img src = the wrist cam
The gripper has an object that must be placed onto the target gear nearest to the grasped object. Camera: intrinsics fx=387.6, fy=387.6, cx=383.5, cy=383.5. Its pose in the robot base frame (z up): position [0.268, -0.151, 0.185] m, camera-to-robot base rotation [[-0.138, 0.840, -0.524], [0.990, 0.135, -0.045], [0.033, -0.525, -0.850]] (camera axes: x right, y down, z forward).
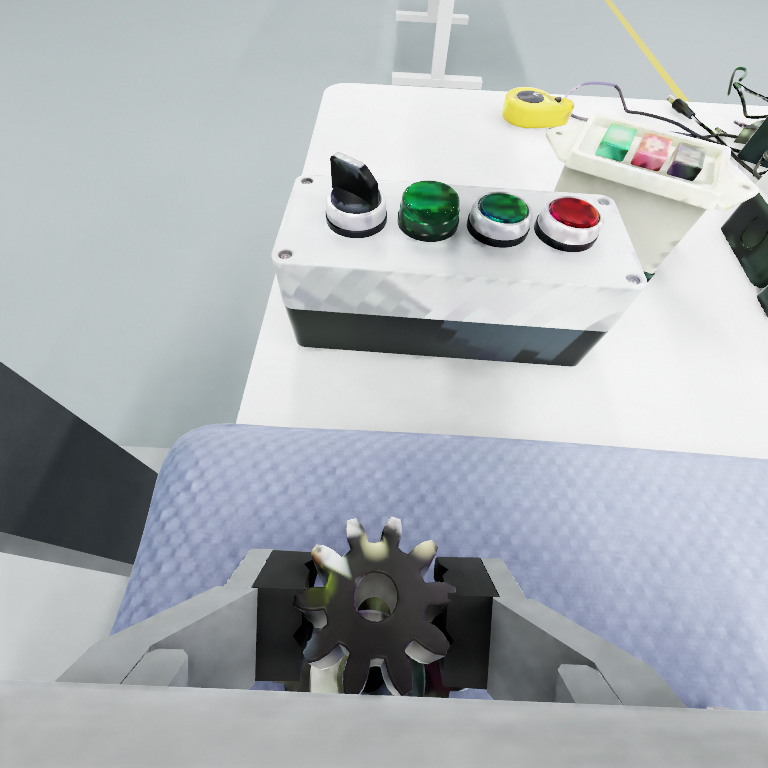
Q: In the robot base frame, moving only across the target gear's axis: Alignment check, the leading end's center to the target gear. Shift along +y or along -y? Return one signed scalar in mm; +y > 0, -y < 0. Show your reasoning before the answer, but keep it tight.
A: Move right ≈ -1.2 mm, along [-0.14, 0.99, 0.00]
Move down in the image ≈ 12.2 mm, along [0.99, 0.14, 0.00]
y: -1.2 × 0.99 + 12.2 × 0.14 = 0.5 mm
Final answer: 0.5
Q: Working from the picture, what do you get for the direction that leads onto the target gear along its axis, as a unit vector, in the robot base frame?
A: [0.00, 0.00, -1.00]
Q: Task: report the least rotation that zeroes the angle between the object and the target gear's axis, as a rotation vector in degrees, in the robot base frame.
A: [-1, 7, 0]
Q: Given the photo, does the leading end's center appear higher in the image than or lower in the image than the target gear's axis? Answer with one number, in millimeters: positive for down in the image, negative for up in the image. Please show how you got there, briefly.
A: Leading end at (373, 616), target gear at (367, 677)
Gap along the axis ≈ 8.3 mm
Pushed straight on, it lands at (373, 617)
Its miss has a component of 60.4 px up in the image
Scale that way ≈ 4.96 px/mm
Offset = 60.4 / 4.96 = 12.2 mm
Final answer: -12.2
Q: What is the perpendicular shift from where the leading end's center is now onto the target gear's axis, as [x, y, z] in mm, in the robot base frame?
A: [12.2, 0.5, 0.0]
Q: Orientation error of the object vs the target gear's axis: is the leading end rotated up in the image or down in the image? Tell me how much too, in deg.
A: Down, 7 degrees
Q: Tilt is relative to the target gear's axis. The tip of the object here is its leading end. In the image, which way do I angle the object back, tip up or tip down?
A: Tip up
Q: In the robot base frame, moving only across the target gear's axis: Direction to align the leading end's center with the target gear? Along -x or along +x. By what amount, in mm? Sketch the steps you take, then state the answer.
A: Move right ≈ -1.2 mm, along [-0.14, 0.99, 0.00]
Move down in the image ≈ 12.2 mm, along [0.99, 0.14, 0.00]
x: -1.2 × -0.14 + 12.2 × 0.99 = 12.2 mm
Final answer: +x, 12.2 mm
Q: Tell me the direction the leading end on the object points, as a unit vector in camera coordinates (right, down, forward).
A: [-0.03, 0.62, 0.78]
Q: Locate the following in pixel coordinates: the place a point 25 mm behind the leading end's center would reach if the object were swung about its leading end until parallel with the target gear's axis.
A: (375, 614)
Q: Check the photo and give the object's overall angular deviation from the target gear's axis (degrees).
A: 7 degrees
